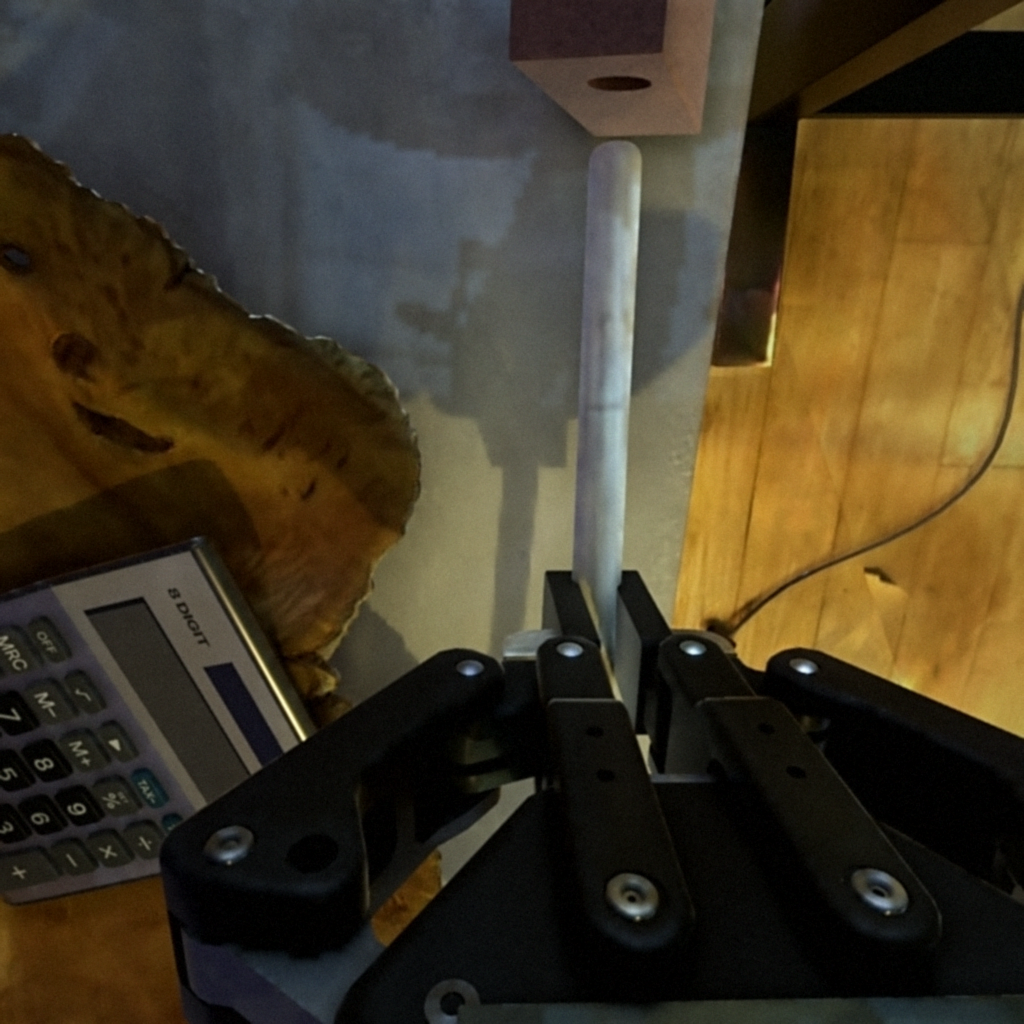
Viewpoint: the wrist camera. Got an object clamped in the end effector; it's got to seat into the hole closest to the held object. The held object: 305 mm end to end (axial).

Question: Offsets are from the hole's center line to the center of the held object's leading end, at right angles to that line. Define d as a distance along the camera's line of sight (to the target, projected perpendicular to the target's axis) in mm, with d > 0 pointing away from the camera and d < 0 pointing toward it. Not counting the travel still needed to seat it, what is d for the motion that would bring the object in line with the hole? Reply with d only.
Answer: -2.3
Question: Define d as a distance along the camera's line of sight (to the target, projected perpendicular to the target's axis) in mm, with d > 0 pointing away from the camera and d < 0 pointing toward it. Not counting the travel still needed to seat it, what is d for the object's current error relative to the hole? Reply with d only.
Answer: 2.3
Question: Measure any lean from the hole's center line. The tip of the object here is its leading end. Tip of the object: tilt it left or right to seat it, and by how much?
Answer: Right by 3°
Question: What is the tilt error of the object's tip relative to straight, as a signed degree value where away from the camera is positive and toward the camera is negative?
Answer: +9°
